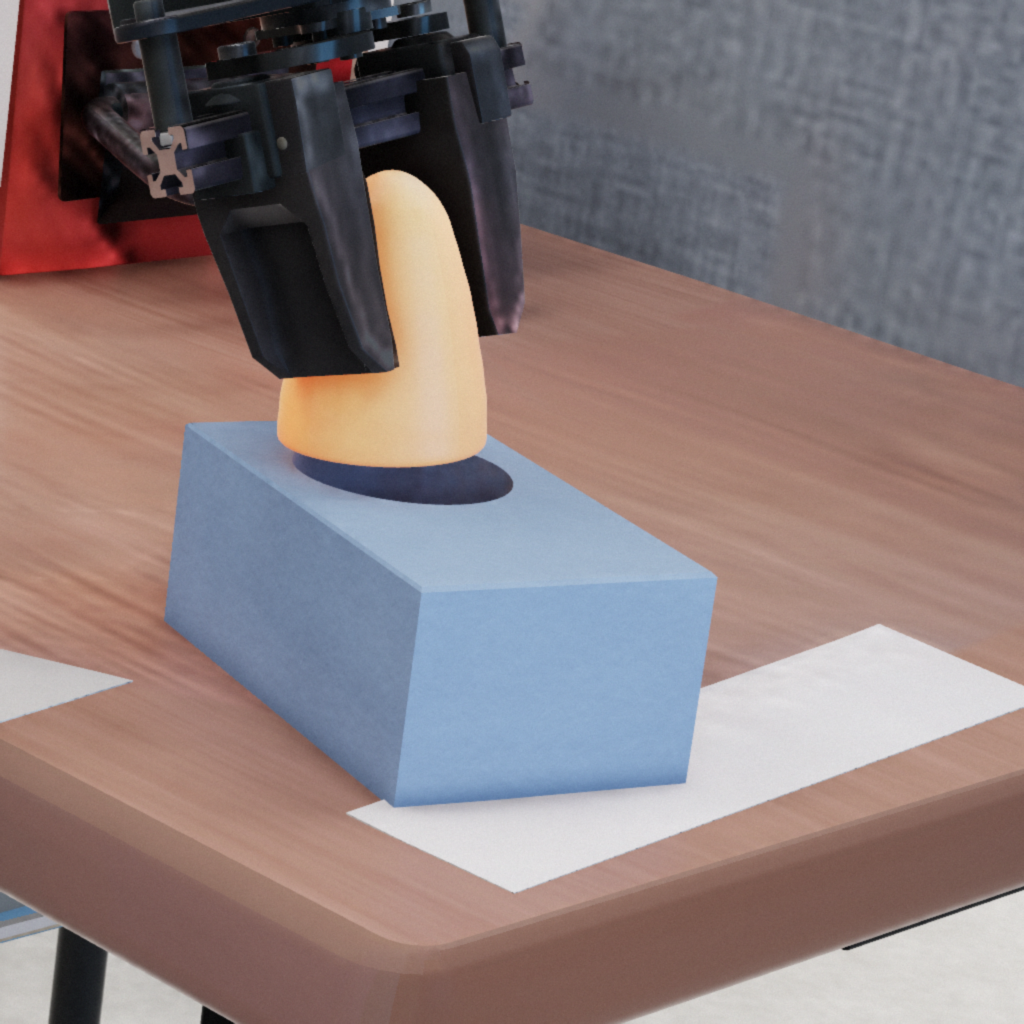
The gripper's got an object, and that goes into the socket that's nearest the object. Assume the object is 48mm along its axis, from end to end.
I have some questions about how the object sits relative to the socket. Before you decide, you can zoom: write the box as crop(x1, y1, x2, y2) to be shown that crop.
crop(200, 180, 650, 630)
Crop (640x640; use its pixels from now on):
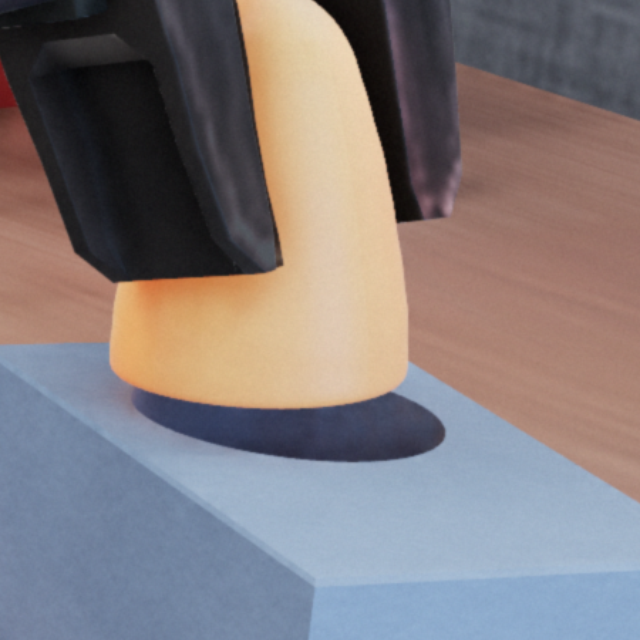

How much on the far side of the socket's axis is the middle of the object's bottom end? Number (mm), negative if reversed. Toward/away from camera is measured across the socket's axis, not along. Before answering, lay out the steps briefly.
Leading end at [258, 371], socket at [288, 412]
Gap along the axis ≈ 4.7 mm
Pushed straight in, it lands at [253, 408]
Its miss has a component of 0.1 px nearer to the camera
Scale that way ≈ 2.3 px/mm
Offset = 0.1 / 2.3 = 0.0 mm
Final answer: 0.0

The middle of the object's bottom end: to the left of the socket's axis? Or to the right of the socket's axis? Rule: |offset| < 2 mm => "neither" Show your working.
Leading end at [258, 371], socket at [288, 412]
Gap along the axis ≈ 4.7 mm
Pushed straight in, it lands at [253, 408]
Its miss has a component of 35.0 px to the left
Scale that way ≈ 8.21 px/mm
Offset = 35.0 / 8.21 = 4.3 mm
Final answer: left

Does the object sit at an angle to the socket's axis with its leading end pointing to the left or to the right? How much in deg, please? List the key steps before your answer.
Leading end at [258, 371]
30 mm back along its center line: [267, 131]
If it were straight, that would be at [288, 133]
The difference has a component of 21.3 px to the left
At about 8.34 px/mm, that's 21.3 / 8.34 = 2.6 mm
Its rear end leans asin(2.6 / 30) = 5° that way, so its leading end points to the right
Final answer: 5 degrees right

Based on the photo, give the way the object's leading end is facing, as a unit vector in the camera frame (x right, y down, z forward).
[-0.04, 0.96, 0.29]

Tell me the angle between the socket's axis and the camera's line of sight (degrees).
74

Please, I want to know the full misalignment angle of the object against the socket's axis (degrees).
5
